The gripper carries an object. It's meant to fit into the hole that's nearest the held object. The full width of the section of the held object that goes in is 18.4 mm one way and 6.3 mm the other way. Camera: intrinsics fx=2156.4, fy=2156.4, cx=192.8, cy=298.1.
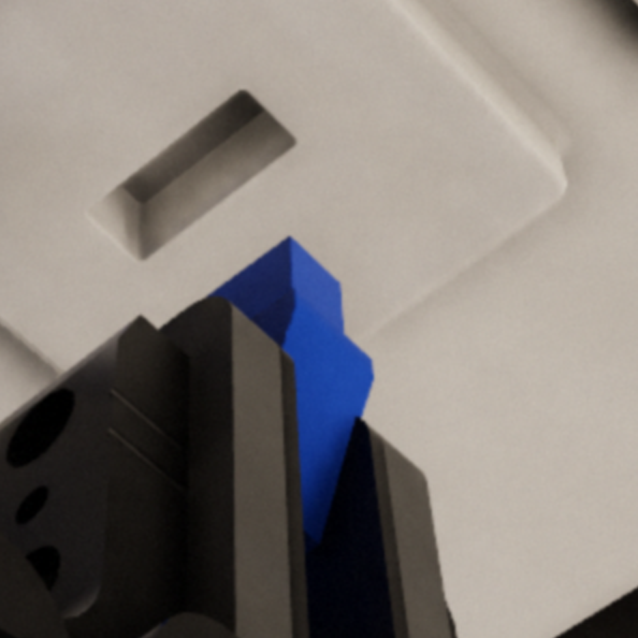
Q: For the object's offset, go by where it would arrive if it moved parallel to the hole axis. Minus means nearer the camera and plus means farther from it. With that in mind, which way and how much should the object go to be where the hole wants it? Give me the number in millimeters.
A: +2 mm
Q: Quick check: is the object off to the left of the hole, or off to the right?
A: It's off to the right.
